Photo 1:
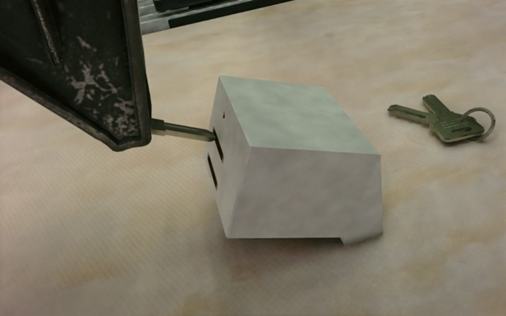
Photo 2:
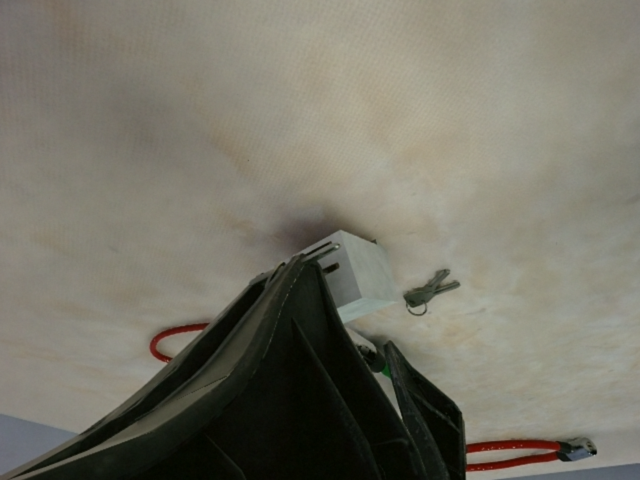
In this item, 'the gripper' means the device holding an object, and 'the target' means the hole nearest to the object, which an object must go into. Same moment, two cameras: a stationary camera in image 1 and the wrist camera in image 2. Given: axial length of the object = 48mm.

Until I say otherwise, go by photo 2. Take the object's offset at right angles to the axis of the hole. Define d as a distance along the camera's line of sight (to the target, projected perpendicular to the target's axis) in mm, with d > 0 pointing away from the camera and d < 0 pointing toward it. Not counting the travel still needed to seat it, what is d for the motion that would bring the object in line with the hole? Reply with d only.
3.0

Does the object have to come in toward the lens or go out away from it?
out

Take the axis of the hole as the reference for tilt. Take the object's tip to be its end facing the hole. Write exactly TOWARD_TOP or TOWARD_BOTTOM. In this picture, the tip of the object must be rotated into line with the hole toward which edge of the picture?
TOWARD_BOTTOM

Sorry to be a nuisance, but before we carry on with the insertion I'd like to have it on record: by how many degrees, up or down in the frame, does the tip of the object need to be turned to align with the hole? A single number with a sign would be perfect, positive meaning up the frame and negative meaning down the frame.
-5°

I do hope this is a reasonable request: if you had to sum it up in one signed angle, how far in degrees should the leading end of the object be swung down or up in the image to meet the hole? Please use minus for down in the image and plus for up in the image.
-5°

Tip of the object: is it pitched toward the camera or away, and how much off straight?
Away, 4°
